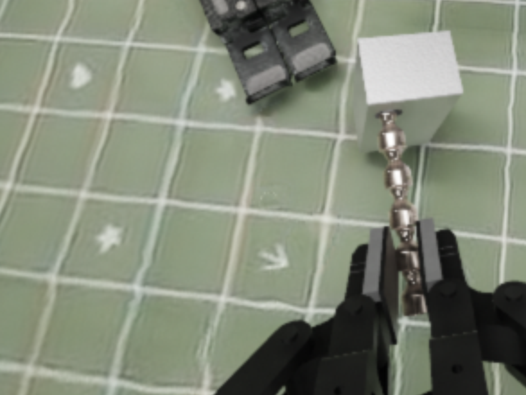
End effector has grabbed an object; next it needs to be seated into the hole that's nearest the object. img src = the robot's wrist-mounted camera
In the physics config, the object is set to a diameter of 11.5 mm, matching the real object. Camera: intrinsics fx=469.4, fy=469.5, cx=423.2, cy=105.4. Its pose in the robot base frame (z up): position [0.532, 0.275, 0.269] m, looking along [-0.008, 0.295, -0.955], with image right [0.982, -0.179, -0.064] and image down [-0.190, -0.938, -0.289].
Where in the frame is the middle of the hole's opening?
(388, 114)
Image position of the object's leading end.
(387, 114)
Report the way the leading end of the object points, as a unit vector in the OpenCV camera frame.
[-0.17, -0.94, 0.30]
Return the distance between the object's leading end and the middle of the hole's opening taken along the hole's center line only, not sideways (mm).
1 mm
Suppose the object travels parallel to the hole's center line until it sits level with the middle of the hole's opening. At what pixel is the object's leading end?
(386, 111)
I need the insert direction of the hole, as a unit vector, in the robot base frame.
[0.00, 1.00, 0.00]
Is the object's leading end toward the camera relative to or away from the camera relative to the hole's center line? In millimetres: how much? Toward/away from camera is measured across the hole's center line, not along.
Hard to tell from this view: somewhere between 14 mm toward and 2 mm toward. A closer look or another angle would help.
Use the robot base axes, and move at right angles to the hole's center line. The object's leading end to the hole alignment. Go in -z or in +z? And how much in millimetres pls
Unclear from this view: somewhere between 11 mm -z and 0 mm. I'd look again from closer, or from another side.
